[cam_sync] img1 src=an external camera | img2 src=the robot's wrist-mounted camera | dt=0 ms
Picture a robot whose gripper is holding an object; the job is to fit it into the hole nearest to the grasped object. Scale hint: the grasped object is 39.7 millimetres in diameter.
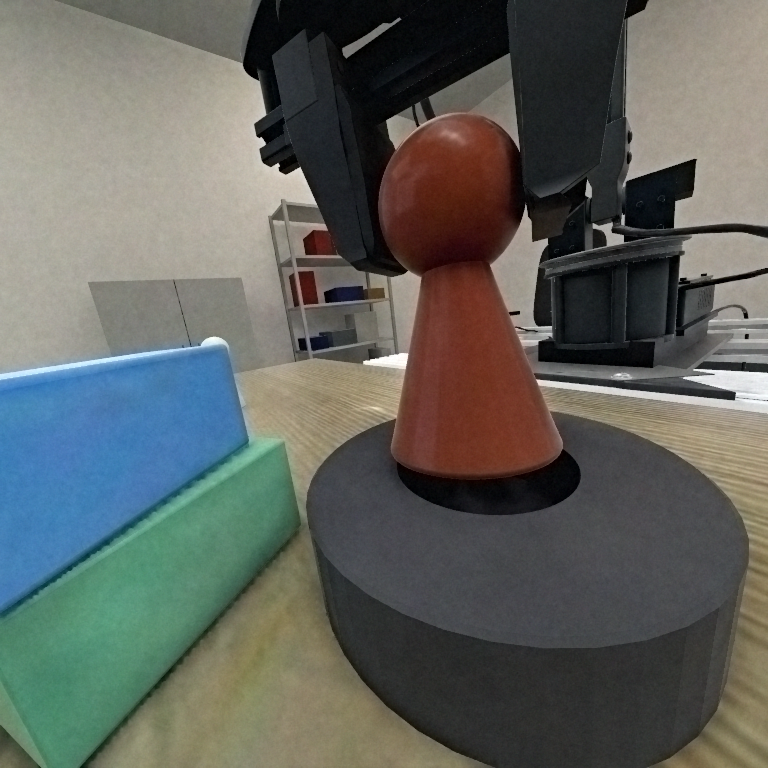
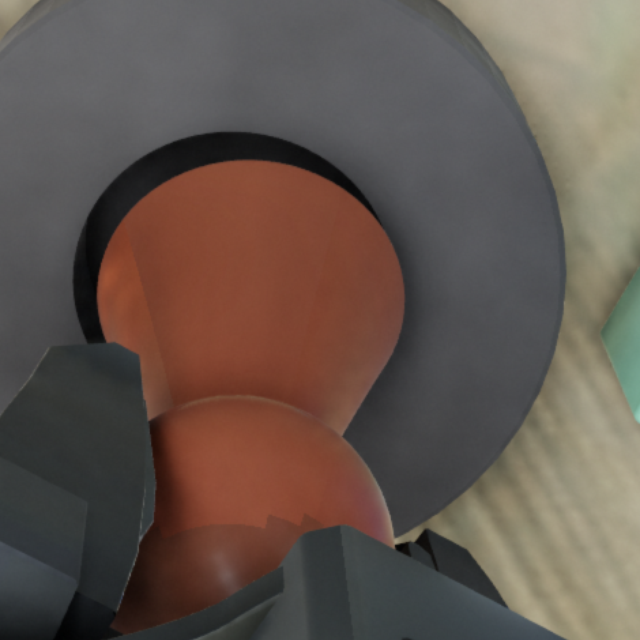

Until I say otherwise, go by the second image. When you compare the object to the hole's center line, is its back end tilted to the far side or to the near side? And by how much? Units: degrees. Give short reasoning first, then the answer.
If it were straight, the object would be seen about 21° from end-on
It's seen about 28° from end-on
Its back end leans 28 - 21 = 7° to the far side, so its leading end points to the near side
Answer: far side, 7°
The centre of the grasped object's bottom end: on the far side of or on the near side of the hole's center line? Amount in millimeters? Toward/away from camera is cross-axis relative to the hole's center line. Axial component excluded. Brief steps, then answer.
The second image: leading end at [250, 295], hole at [232, 286]
The first image: leading end at [470, 446], hole at [480, 459]
Let g be the gap along the axis, d the offset away from the second image's camera, and s the offset to the right in the second image
s ≈ 2.4 mm
In the second image it looks 1.0 mm out along the axis: 0.36 g + 0.93 d - 0.01 s = 1.0
In the first image it looks 3.2 mm out along the axis: 0.88 g + 0.45 d - 0.13 s = 3.2
Solving: g = 4.3 mm, d = -0.6 mm
Answer: near side, 0.6 mm
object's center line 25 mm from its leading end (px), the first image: [461, 346]
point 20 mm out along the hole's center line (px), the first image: [476, 383]
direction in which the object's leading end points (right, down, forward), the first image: [0.12, 0.99, 0.11]
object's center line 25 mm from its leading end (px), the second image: [244, 394]
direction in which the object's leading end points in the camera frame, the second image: [0.08, -0.42, 0.90]
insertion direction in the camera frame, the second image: [0.08, -0.31, 0.95]
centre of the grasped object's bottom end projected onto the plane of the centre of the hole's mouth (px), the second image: [250, 284]
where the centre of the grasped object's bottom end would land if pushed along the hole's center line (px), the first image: [471, 461]
